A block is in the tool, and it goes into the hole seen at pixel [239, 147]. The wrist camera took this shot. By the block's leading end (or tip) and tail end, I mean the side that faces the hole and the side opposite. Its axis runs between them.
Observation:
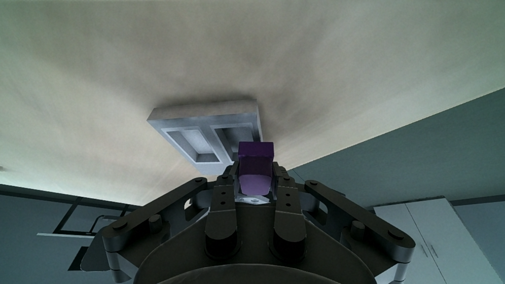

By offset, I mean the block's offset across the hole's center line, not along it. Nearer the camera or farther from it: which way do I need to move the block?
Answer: Nearer the camera.

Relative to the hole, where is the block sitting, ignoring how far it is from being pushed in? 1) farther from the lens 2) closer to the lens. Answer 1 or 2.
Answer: 1

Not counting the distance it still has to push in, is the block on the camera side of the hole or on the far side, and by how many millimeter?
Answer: On the far side, 6 mm.

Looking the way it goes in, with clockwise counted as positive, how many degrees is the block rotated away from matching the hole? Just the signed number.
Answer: +8

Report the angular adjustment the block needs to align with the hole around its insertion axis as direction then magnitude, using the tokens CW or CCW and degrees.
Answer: CCW 8

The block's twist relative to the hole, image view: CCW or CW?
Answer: CW

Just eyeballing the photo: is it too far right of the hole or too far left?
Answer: It's too far right.

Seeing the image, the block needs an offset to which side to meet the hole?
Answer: The left

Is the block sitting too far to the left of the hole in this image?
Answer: No
